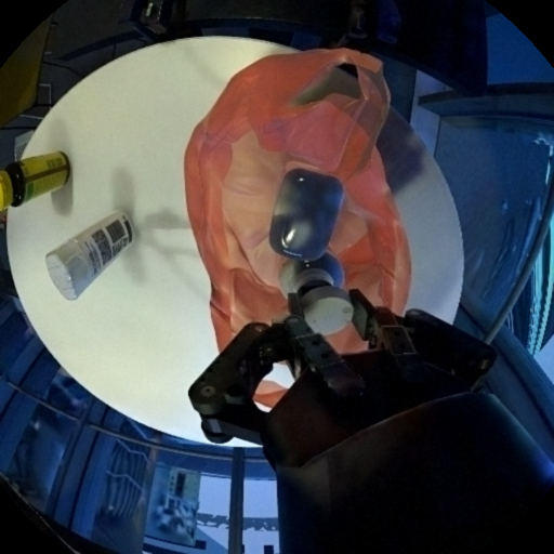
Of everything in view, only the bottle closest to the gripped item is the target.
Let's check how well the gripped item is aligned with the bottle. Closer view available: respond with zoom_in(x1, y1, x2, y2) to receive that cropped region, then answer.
zoom_in(270, 250, 380, 360)
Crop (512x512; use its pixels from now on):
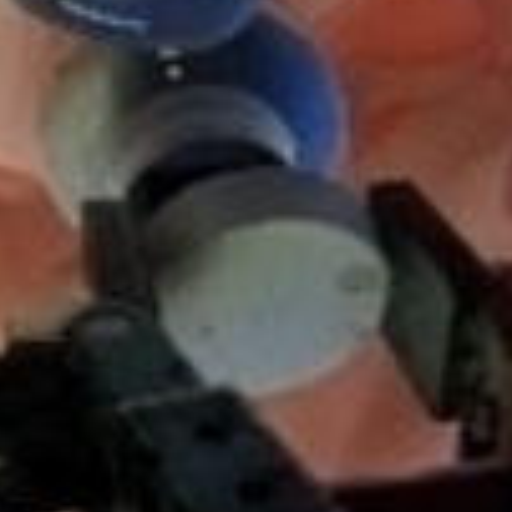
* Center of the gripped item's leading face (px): [250, 263]
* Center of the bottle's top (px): [213, 218]
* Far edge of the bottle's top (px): [231, 287]
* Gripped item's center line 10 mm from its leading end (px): [262, 310]
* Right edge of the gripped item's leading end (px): [373, 231]
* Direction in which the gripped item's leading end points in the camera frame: [-0.04, -0.61, 0.79]
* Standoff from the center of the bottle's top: 12.9 mm
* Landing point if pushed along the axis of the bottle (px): [236, 214]
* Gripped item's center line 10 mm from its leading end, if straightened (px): [261, 305]

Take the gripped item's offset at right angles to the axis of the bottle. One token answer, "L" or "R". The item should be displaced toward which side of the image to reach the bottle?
L

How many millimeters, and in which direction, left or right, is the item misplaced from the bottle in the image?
3.9 mm, right
